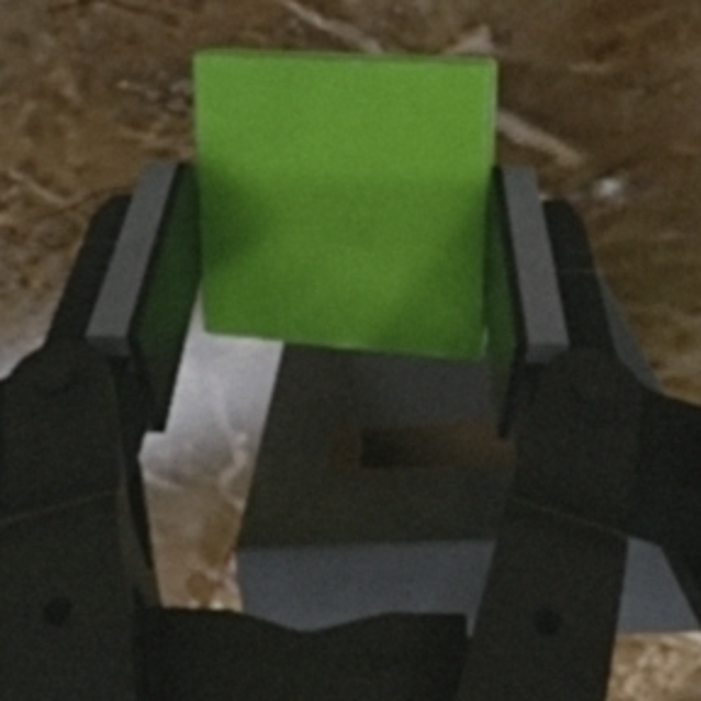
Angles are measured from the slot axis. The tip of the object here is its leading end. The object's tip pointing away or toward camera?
toward
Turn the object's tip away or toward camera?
away
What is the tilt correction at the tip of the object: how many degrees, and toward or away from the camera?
6° away from the camera
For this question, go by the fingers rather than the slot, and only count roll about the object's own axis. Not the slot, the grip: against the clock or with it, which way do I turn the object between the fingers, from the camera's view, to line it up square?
against
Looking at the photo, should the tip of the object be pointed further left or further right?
It should be pointed further right.
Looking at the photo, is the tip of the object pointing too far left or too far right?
It's pointing too far left.
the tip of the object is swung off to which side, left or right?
left
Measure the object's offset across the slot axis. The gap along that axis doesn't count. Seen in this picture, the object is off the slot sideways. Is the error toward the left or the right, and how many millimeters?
Toward the left, 26.2 mm
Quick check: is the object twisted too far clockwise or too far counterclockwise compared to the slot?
clockwise
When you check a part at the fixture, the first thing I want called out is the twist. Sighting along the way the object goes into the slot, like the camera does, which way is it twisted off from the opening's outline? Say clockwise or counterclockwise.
clockwise
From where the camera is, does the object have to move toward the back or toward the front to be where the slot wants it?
back
